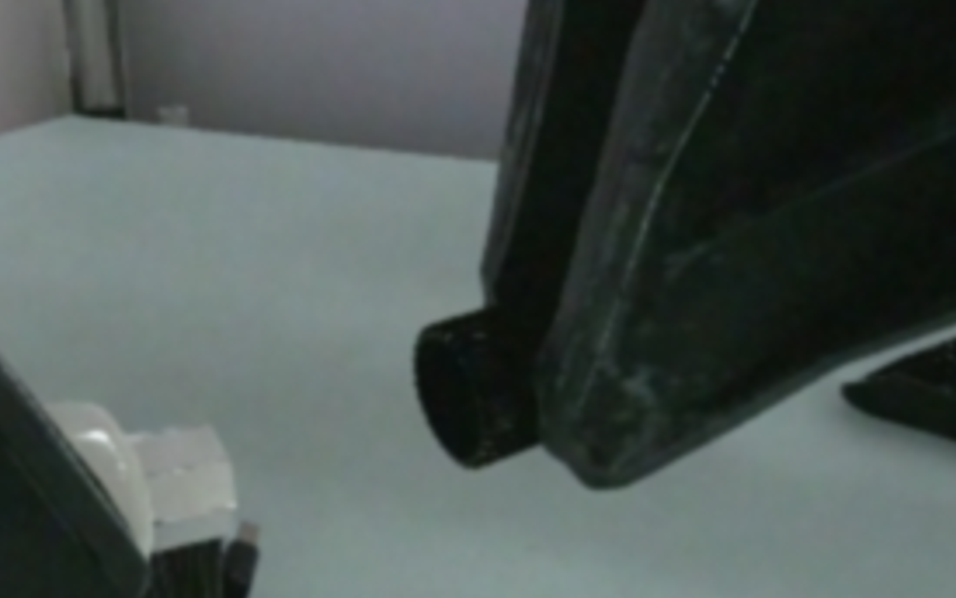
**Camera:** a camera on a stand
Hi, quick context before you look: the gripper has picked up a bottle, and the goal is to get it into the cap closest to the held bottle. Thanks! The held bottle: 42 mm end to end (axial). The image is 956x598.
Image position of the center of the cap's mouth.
(447, 399)
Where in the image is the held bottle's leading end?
(208, 478)
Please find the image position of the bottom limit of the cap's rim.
(468, 460)
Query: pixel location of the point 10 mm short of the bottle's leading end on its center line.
(116, 498)
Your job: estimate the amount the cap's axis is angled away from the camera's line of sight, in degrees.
66
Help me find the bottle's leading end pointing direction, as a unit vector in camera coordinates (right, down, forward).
[0.86, -0.19, 0.47]
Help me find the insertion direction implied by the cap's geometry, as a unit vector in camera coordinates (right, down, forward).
[0.88, -0.31, 0.35]
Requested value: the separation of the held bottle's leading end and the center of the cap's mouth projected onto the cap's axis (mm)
27.7
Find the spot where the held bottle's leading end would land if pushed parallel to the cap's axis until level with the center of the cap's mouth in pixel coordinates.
(448, 396)
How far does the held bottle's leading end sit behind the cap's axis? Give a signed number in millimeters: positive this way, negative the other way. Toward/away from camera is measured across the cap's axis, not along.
-0.4
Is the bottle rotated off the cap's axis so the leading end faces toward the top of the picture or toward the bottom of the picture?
down
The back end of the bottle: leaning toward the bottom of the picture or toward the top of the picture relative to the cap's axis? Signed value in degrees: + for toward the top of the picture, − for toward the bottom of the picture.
6
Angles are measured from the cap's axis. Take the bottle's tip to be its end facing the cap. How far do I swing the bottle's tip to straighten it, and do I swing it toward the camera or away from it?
8°, toward the camera
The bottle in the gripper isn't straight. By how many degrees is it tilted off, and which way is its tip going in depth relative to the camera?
8°, tip away from the camera
